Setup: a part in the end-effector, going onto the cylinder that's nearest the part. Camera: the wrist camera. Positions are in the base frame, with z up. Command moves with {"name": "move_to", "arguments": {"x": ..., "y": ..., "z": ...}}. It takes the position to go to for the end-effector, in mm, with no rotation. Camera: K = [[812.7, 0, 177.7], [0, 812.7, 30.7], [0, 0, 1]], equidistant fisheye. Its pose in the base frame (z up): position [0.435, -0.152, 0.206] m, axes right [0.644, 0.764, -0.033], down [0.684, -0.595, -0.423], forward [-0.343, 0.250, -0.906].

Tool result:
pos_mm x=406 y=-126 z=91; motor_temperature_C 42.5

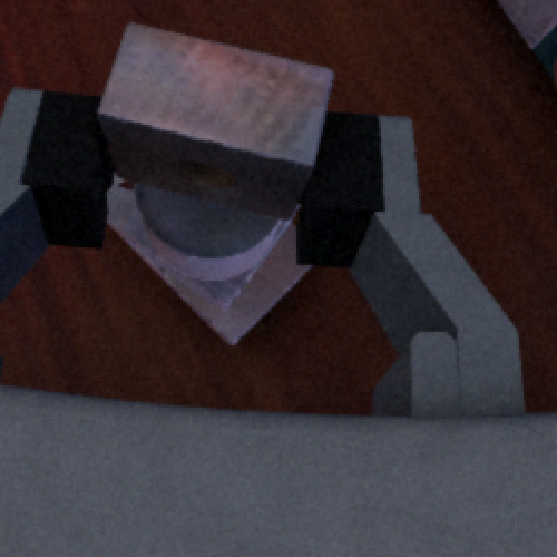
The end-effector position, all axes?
x=406 y=-126 z=91
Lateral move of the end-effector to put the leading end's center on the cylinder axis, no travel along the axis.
{"name": "move_to", "arguments": {"x": 406, "y": -126, "z": 91}}
